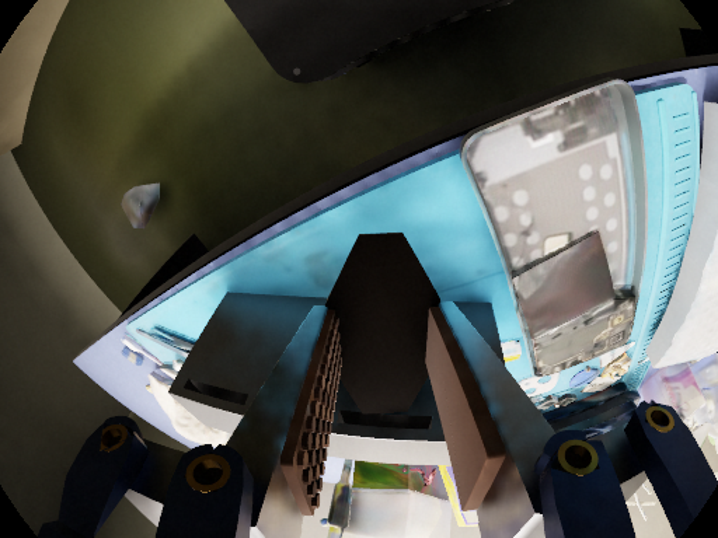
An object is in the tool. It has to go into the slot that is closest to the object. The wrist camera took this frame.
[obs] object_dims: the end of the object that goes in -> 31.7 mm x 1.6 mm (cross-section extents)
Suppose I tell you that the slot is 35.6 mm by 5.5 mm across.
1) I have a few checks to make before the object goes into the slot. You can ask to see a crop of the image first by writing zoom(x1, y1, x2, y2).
zoom(240, 190, 580, 530)
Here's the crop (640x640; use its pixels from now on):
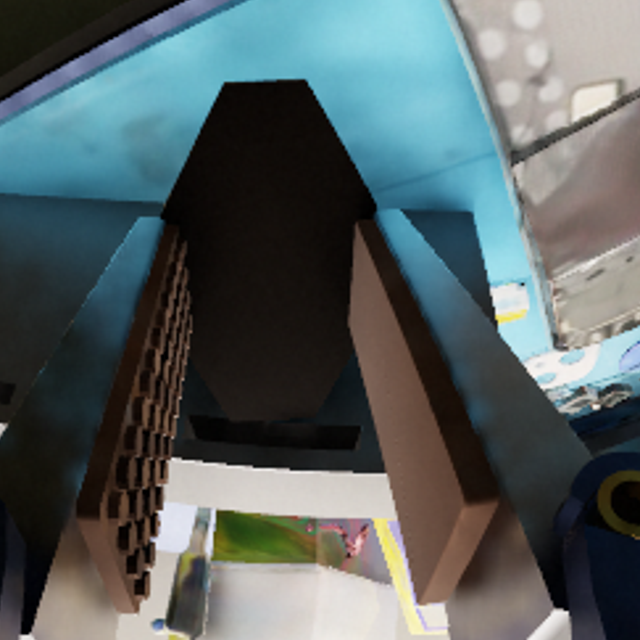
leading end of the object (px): [272, 417]
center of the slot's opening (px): [272, 434]
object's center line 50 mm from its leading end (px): [268, 173]
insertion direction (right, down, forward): [0.09, 0.78, 0.61]
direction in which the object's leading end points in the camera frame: [0.05, 0.96, 0.28]
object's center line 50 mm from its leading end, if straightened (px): [264, 251]
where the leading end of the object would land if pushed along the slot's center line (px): [272, 426]

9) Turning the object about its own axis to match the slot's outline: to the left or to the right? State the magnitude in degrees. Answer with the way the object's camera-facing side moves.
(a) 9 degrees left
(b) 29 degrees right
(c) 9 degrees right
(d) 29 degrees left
a

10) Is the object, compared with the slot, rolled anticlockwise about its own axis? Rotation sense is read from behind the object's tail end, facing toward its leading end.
yes

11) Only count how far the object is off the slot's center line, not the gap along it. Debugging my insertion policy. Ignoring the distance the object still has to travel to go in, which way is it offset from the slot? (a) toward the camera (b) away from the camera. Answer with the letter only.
b

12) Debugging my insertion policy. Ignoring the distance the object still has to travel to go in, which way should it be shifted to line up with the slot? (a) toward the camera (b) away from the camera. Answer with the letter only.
a

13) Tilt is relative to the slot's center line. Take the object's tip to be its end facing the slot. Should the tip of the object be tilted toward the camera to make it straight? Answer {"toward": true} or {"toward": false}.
{"toward": false}

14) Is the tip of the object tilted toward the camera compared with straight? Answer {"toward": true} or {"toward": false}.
{"toward": true}

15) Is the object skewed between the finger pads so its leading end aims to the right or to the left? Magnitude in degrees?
right, 1 degree
